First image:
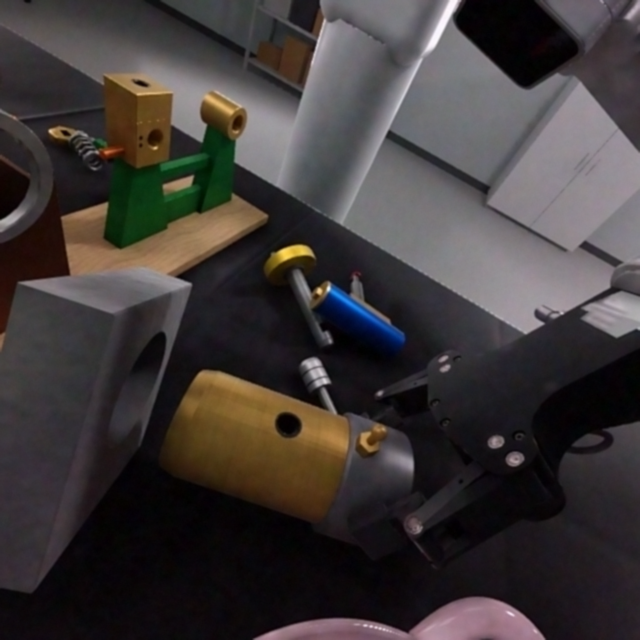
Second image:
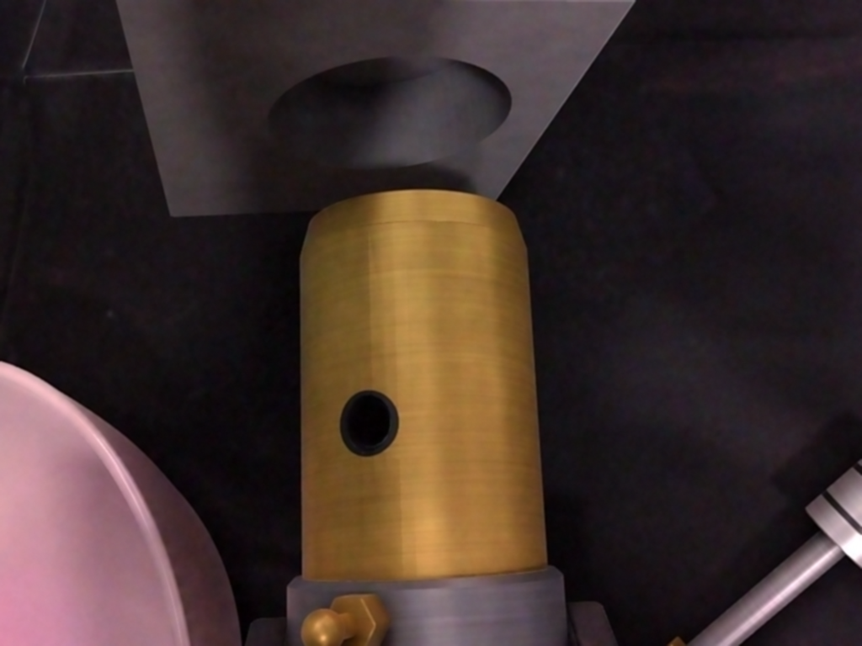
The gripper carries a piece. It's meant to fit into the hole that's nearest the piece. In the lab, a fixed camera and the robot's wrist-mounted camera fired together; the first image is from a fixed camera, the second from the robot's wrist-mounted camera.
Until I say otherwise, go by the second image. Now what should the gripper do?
Tilt the piece's back end 4° right, pivoting on its leading end. Move the piece 2.1 mm left and 10.5 mm toward the camera. Then guide it straight in.
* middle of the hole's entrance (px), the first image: (140, 387)
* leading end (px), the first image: (183, 415)
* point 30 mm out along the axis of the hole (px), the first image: (206, 406)
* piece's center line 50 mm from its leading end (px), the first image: (282, 450)
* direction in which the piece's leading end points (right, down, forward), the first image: [-0.93, -0.36, -0.09]
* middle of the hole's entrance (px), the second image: (390, 119)
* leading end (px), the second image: (412, 226)
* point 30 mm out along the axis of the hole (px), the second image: (405, 250)
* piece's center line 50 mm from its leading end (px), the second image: (420, 451)
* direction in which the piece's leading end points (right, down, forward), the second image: [-0.04, -0.98, 0.22]
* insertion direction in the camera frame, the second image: [-0.12, -0.97, 0.22]
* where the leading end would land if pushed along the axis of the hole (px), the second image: (402, 139)
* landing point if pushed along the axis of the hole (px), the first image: (138, 402)
